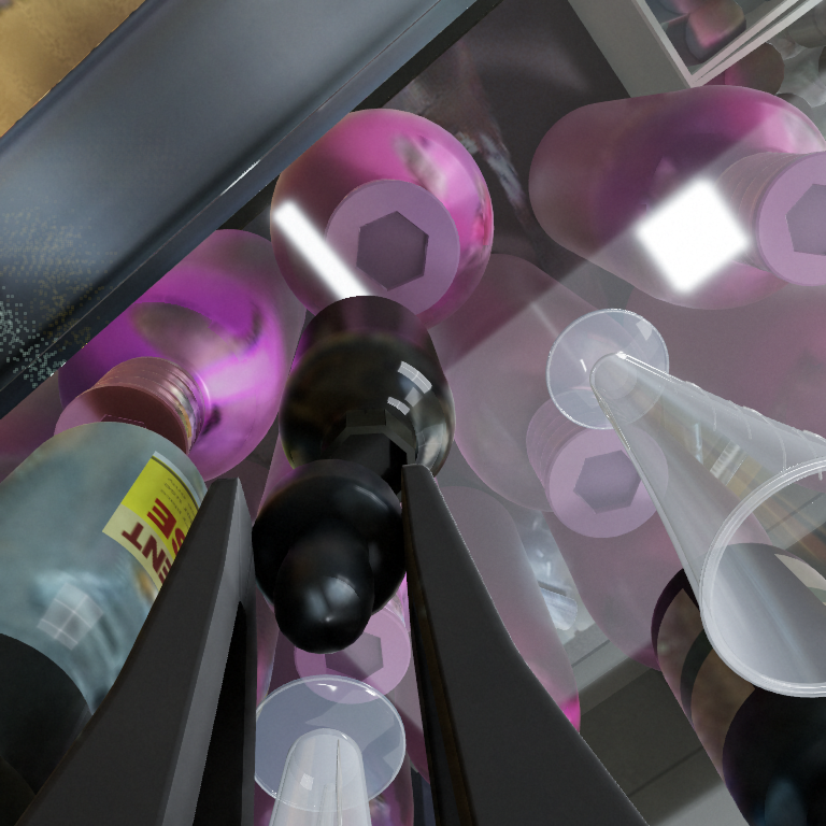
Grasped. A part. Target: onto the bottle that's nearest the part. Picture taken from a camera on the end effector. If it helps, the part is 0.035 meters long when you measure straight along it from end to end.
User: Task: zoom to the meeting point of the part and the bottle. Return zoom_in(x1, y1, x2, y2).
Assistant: zoom_in(90, 326, 590, 826)
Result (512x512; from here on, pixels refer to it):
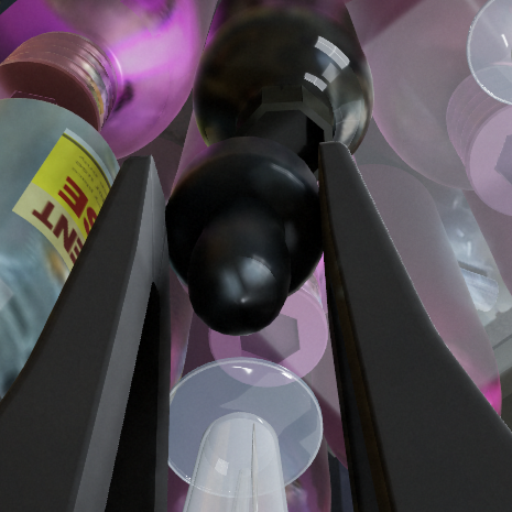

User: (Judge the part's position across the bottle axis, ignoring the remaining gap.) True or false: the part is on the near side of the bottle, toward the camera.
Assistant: False

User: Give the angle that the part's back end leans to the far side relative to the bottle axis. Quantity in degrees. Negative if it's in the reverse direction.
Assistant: -9

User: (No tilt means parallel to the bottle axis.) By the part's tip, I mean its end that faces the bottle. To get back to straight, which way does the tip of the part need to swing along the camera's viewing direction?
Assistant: Toward the camera
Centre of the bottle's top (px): (284,147)
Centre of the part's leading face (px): (247,207)
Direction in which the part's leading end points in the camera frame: [-0.06, -0.16, 0.99]
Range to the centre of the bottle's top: 14.5 cm
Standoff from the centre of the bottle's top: 18.3 mm
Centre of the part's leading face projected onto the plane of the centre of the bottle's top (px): (251,160)
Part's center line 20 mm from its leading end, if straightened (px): (242,277)
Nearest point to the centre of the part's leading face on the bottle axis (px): (285,193)
